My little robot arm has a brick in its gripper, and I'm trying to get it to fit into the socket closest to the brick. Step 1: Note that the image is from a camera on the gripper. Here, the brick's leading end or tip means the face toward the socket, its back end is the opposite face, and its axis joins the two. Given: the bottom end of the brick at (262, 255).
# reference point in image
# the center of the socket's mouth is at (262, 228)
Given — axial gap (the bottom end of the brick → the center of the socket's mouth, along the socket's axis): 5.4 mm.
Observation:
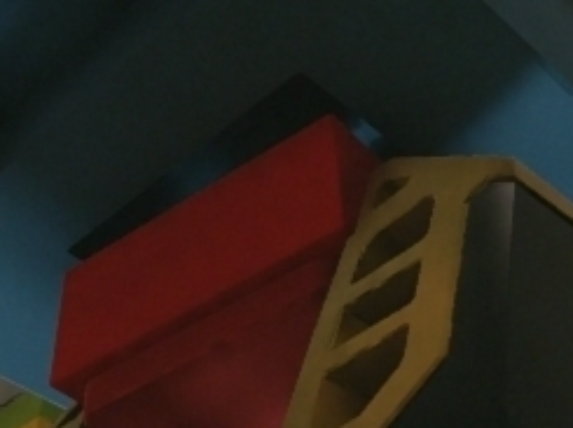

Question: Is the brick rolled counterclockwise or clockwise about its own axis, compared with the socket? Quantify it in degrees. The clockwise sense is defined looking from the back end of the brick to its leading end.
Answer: Clockwise, 7.8 deg
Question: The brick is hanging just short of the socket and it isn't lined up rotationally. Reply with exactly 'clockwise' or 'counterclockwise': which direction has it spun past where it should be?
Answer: clockwise
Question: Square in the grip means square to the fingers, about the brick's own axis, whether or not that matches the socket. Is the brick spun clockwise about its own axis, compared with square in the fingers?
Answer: Yes
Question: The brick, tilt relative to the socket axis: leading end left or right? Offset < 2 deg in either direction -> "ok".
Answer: Left
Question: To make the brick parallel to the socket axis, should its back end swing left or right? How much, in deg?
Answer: Left, 4.4 deg
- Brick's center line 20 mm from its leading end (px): (266, 373)
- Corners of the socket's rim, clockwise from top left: (65, 251), (299, 70), (469, 204), (233, 349)
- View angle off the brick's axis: 49.4 deg
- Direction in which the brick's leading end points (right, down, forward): [-0.07, -0.70, 0.71]
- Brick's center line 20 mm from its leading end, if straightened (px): (254, 372)
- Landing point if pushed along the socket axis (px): (264, 227)
